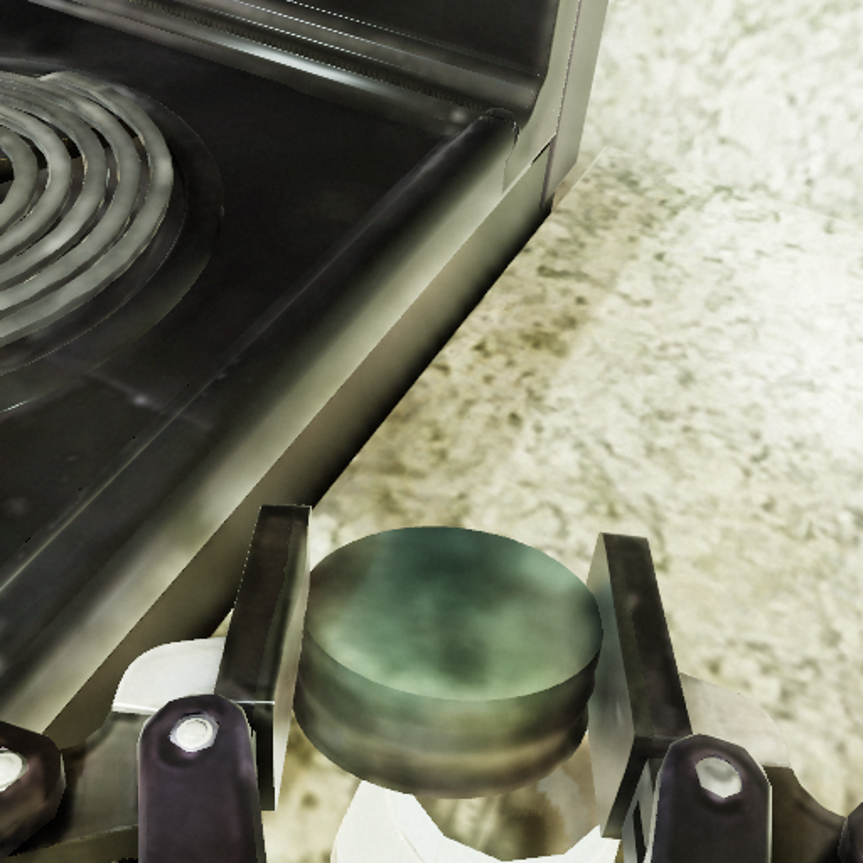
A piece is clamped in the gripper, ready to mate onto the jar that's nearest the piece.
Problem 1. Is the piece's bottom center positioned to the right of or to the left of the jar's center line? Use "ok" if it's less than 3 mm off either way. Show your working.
Bottom at [440, 688], jar at [510, 745]
Gap along the axis ≈ 16.8 mm
Pushed straight on, it lands at [432, 739]
Its miss has a component of 77.1 px to the left
Scale that way ≈ 6.22 px/mm
Offset = 77.1 / 6.22 = 12.4 mm
=> left
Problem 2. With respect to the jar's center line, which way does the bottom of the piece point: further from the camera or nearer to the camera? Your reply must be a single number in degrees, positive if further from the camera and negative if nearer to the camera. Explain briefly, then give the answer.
If it were straight, the piece would be seen about 28° from end-on
It's seen about 53° from end-on
Its rear end leans 53 - 28 = 25° further from the camera, so its bottom points nearer to the camera
=> -25
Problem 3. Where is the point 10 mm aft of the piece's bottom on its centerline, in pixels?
[447, 632]
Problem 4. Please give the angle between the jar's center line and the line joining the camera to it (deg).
26°
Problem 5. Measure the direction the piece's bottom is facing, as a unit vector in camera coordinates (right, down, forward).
[-0.09, 0.92, 0.38]
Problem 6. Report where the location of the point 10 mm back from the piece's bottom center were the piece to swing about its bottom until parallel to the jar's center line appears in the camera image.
[445, 654]
